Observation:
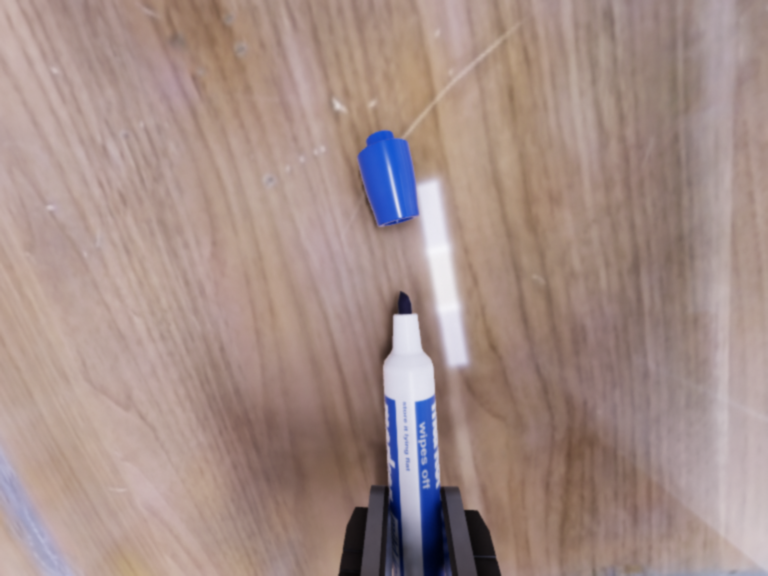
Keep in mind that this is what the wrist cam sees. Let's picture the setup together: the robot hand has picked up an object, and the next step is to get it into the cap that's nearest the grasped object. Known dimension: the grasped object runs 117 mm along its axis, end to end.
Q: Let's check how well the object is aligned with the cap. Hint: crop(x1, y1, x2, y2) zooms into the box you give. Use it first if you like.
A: crop(280, 140, 520, 380)
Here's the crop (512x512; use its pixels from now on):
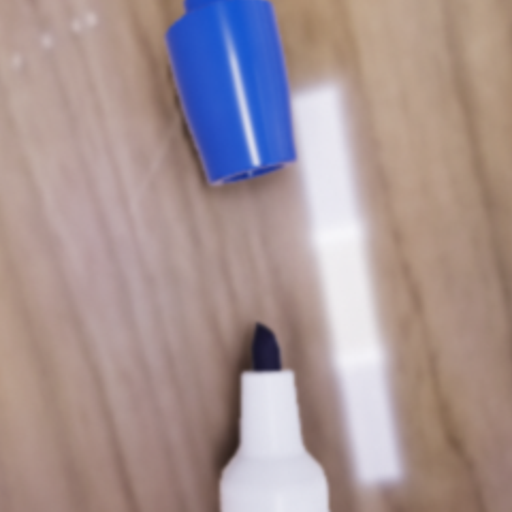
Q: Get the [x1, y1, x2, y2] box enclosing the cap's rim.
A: [222, 164, 284, 182]
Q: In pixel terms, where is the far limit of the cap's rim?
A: (253, 176)
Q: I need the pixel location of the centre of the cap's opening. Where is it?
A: (253, 173)
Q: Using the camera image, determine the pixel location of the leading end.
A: (261, 321)
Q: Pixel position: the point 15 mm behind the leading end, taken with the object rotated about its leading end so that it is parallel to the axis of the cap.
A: (280, 401)
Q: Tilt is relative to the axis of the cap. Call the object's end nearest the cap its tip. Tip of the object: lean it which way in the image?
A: Left
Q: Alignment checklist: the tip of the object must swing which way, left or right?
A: left
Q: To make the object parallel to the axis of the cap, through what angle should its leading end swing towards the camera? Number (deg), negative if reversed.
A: +13.2
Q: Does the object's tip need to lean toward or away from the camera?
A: It needs to lean toward the camera.
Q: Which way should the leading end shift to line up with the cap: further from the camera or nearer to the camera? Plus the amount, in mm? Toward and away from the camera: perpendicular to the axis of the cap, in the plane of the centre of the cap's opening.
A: Can't tell exactly from this view: probably between 1.0 mm nearer and 14.0 mm further. A closer look or another angle would help.
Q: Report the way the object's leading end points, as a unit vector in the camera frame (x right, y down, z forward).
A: [-0.05, -1.00, 0.05]
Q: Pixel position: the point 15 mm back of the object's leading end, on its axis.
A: (265, 407)
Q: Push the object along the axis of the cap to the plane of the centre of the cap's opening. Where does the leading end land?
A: (227, 179)
